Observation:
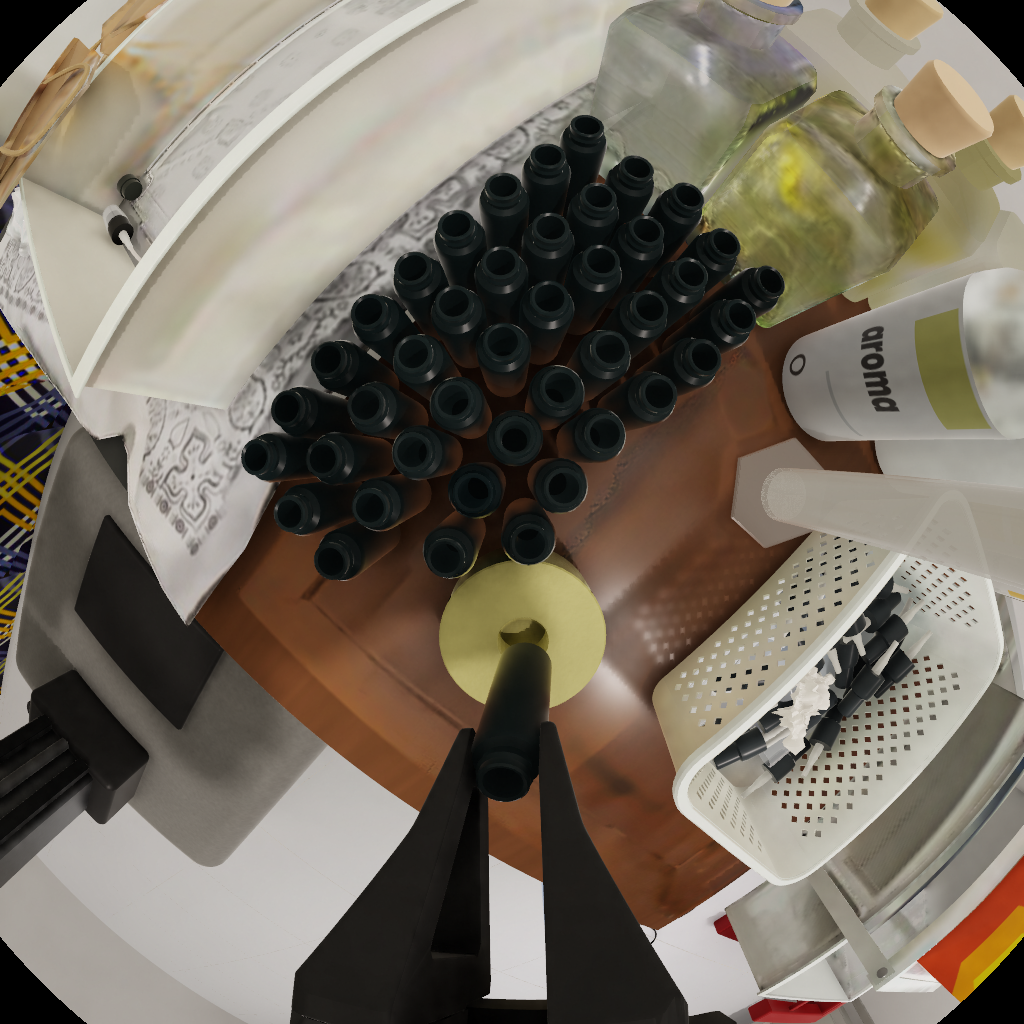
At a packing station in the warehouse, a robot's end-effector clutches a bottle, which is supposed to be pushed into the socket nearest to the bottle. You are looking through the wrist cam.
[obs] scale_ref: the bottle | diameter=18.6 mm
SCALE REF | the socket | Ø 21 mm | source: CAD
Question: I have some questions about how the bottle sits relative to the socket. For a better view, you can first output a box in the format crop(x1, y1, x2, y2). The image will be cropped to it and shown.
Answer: crop(410, 520, 670, 780)
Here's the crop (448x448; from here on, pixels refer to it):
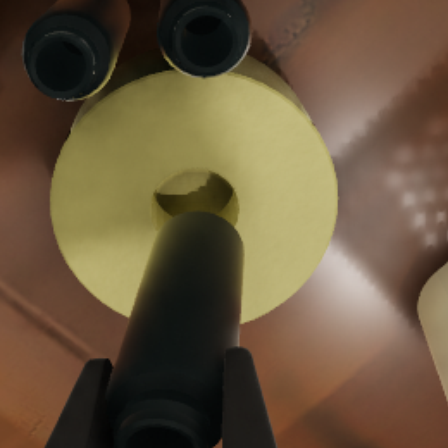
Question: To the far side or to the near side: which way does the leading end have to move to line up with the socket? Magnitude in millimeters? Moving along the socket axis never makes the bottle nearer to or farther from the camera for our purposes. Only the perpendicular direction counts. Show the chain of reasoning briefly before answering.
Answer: Leading end at (198, 250), socket at (194, 209)
Gap along the axis ≈ 26.7 mm
Pushed straight in, it lands at (195, 202)
Its miss has a component of 7.7 px to the near side
Scale that way ≈ 3.87 px/mm
Offset = 7.7 / 3.87 = 2.0 mm
=> Far side, 2.0 mm
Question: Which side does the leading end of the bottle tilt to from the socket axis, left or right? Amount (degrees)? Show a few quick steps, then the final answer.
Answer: Leading end at (198, 250)
50 mm back along its center line: (171, 396)
If it were straight, that would be at (207, 393)
The difference has a component of 36.2 px left
At about 6.83 px/mm, that's 36.2 / 6.83 = 5.3 mm
Its rear end leans asin(5.3 / 50) = 6° that way, so its leading end points right
=> Right, 6°
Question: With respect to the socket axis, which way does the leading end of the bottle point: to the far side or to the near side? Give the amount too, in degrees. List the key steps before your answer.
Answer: If it were straight, the bottle would be seen about 26° from end-on
It's seen about 27° from end-on
Its rear end leans 27 - 26 = 1° to the far side, so its leading end points to the near side
=> Near side, 1°
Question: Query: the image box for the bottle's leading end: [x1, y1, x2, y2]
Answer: [152, 209, 244, 290]
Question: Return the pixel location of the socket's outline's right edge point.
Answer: (239, 207)
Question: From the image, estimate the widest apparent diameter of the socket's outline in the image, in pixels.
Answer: 90 px
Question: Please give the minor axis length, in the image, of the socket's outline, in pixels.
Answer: 81 px
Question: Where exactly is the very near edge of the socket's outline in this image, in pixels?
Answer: (192, 168)
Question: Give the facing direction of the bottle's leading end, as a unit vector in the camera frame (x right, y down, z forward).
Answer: [0.11, -0.13, 0.99]
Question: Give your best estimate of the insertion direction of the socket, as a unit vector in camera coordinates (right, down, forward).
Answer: [0.00, -0.11, 0.99]
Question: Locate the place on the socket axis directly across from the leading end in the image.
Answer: (197, 259)
